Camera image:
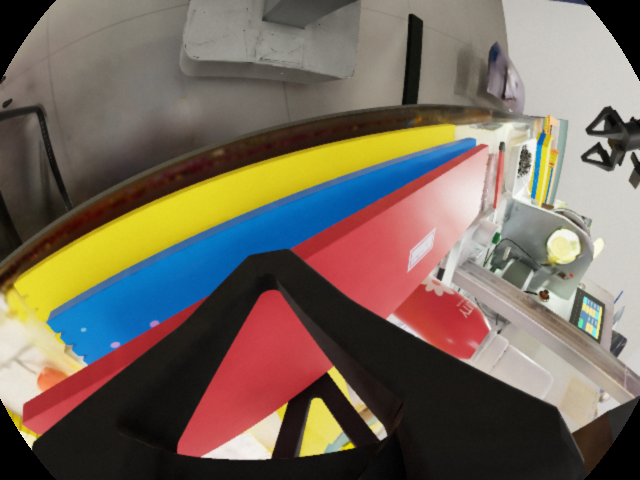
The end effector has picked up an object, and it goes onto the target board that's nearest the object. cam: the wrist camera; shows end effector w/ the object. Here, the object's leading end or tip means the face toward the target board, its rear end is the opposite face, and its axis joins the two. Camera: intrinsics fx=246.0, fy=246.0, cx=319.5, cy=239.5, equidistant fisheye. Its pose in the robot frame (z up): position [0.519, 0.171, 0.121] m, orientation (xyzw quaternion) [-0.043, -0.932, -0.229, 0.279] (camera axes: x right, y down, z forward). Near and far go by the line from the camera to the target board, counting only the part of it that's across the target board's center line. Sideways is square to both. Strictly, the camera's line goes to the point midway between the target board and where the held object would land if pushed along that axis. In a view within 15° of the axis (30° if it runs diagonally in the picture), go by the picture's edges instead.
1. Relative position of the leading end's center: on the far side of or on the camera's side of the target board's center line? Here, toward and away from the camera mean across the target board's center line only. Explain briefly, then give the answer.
Leading end at (384, 261), target board at (345, 243)
Gap along the axis ≈ 27.4 mm
Pushed straight on, it lands at (351, 240)
Its miss has a component of 3.5 px away from the camera
Scale that way ≈ 1.13 px/mm
Offset = 3.5 / 1.13 = 3.1 mm
Answer: far side
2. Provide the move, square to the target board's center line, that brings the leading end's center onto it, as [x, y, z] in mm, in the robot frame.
[4.5, 0.9, 0.0]
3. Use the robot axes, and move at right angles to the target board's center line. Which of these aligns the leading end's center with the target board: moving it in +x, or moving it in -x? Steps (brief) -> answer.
Move down in the image ≈ 3.4 mm, along [0.60, 0.80, 0.00]
Move away from the camera ≈ -3.1 mm, along [-0.80, 0.60, 0.00]
x: 3.4 × 0.6 + -3.1 × -0.8 = 4.5 mm
Answer: +x
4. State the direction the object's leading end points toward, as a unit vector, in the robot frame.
[0.14, 0.01, -0.99]
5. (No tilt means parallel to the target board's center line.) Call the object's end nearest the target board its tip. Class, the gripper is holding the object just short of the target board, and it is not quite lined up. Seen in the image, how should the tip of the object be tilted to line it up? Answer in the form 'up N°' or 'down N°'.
up 6°
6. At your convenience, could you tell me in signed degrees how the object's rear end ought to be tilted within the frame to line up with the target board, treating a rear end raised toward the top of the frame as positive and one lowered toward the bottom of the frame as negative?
-6°
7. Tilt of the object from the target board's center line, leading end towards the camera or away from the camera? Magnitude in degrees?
towards, 6°
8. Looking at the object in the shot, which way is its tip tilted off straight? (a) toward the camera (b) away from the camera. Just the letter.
a
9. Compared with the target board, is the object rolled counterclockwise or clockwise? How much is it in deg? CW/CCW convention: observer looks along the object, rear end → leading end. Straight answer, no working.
clockwise, 1°
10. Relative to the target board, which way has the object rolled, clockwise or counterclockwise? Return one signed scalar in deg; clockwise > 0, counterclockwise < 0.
1
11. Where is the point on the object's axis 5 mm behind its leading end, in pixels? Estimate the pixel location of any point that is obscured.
(391, 265)
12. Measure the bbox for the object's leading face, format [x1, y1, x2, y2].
[22, 143, 481, 468]
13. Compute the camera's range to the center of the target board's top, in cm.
14.4 cm
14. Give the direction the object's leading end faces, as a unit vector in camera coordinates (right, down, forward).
[-0.65, -0.36, 0.67]
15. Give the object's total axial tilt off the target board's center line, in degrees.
8°
